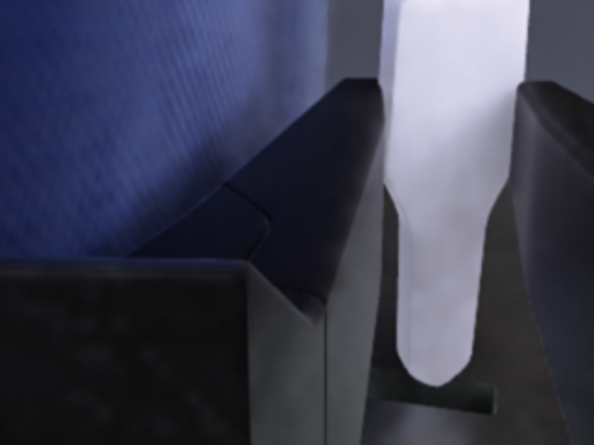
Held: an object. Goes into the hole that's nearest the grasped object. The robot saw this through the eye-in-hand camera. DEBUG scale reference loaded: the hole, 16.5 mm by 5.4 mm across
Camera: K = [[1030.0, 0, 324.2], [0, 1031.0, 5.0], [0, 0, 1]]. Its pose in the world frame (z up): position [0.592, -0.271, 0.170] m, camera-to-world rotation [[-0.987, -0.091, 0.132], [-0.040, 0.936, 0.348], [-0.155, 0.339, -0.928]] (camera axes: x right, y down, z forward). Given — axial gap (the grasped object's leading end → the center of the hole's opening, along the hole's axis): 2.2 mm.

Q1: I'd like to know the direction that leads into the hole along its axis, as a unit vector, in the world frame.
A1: [-0.01, 1.00, 0.00]

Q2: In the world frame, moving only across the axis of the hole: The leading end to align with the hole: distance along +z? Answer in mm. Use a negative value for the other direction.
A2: -0.1

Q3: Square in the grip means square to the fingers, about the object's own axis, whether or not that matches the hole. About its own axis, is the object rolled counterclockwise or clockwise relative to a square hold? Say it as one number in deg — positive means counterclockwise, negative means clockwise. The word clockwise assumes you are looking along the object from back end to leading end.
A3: 19.2

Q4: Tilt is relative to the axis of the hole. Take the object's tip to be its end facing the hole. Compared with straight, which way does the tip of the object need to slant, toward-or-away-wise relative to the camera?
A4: Toward the camera

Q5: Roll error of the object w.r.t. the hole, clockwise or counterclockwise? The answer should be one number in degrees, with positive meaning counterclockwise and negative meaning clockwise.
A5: 27.0

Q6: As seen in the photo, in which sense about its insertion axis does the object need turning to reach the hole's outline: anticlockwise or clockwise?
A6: clockwise

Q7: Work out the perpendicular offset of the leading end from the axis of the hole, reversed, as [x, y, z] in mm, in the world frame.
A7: [0.5, 0.0, -0.1]

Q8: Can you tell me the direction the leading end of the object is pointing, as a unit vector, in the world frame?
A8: [-0.02, 1.00, -0.04]

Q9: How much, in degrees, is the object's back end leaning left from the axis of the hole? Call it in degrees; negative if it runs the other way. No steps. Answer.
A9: 0.9

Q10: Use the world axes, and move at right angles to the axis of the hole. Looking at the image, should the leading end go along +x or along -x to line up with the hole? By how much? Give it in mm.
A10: +x, 0.5 mm

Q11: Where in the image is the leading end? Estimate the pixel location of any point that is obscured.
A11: (432, 375)

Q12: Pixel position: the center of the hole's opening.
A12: (426, 390)

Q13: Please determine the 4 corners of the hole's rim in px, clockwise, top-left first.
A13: (360, 365), (496, 384), (496, 415), (355, 396)

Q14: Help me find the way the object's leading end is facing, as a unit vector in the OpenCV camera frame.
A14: [-0.01, 0.93, 0.38]

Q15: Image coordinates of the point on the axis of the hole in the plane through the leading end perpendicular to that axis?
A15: (428, 374)

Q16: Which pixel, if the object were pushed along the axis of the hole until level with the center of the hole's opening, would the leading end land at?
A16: (431, 391)
